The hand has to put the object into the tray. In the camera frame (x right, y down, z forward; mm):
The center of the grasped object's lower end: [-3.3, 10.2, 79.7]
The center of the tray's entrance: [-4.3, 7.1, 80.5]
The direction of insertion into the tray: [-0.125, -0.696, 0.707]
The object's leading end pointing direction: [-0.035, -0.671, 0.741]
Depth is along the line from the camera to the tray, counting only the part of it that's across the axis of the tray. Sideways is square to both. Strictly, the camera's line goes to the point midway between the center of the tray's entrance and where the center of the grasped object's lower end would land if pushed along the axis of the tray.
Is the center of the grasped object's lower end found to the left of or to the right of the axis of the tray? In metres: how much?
Right, 0.0005 m
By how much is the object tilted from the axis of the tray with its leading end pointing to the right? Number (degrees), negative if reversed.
5
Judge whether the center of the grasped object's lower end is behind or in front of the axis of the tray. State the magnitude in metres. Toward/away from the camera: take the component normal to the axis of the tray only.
Behind, 0.0017 m
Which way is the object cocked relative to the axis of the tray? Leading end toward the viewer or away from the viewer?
Away
